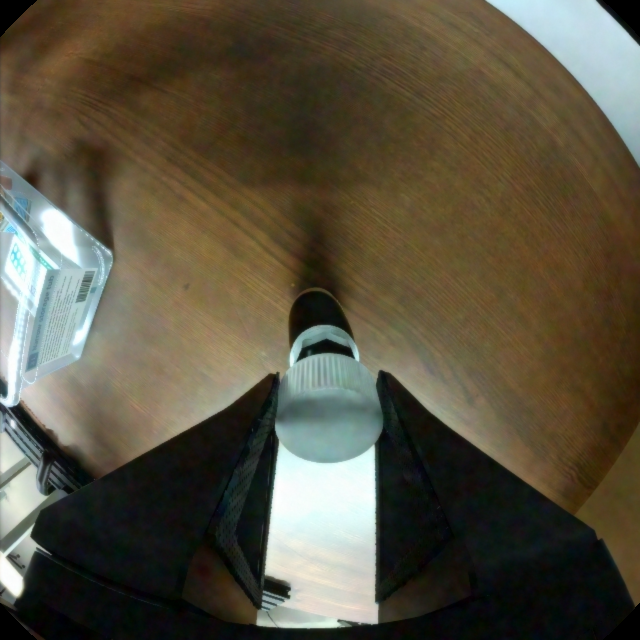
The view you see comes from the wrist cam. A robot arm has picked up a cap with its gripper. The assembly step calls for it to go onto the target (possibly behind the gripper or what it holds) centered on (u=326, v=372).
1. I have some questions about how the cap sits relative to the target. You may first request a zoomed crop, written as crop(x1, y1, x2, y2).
crop(240, 280, 420, 460)
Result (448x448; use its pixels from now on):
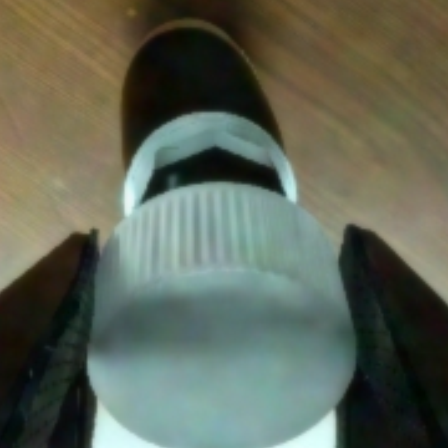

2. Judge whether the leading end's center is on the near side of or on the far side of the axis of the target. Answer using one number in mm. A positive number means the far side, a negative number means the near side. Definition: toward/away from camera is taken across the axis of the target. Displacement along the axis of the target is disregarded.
1.6

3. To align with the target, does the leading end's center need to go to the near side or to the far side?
Near side

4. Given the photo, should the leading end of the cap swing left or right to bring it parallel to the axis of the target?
Left

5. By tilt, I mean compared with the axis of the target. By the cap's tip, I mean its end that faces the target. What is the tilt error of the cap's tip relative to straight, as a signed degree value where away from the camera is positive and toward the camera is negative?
-14°

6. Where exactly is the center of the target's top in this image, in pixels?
(215, 229)

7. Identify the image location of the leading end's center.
(217, 286)

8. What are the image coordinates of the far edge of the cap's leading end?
(229, 370)

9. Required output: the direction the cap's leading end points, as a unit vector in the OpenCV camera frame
[-0.02, -0.40, 0.92]

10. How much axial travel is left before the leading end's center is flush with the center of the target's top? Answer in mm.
17.2 mm

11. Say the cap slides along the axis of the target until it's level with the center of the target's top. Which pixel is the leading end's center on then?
(211, 239)
